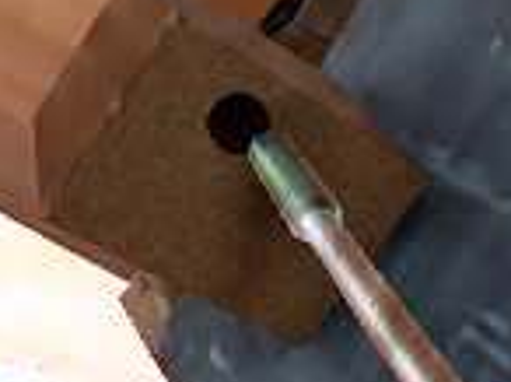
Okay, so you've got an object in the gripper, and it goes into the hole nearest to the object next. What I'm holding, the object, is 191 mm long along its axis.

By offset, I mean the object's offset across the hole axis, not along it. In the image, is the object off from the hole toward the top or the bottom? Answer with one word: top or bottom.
bottom
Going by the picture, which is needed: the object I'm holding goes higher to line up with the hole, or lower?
higher
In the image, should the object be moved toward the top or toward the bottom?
Top
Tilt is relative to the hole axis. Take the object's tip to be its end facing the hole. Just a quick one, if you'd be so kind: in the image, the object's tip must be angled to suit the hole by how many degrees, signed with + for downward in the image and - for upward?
-2°
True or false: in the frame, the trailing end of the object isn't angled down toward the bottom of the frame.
True
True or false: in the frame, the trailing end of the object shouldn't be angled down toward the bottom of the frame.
False
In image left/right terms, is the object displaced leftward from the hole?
No
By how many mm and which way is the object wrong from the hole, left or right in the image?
6.0 mm right
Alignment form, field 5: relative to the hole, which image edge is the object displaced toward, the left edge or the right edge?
Right edge
